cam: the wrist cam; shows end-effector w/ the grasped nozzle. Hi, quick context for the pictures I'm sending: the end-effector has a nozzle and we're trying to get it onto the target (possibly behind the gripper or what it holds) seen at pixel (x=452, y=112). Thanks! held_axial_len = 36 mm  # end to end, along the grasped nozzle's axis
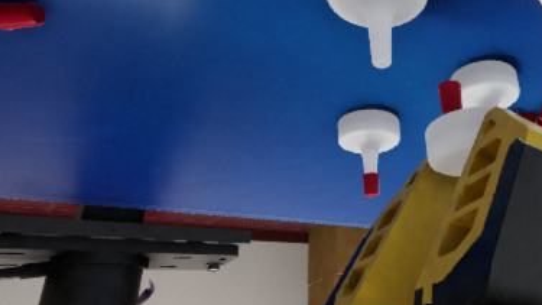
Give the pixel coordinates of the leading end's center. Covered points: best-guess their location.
(472, 128)
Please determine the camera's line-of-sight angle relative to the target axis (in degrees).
63°
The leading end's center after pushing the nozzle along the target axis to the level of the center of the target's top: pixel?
(470, 110)
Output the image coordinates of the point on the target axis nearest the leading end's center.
(455, 131)
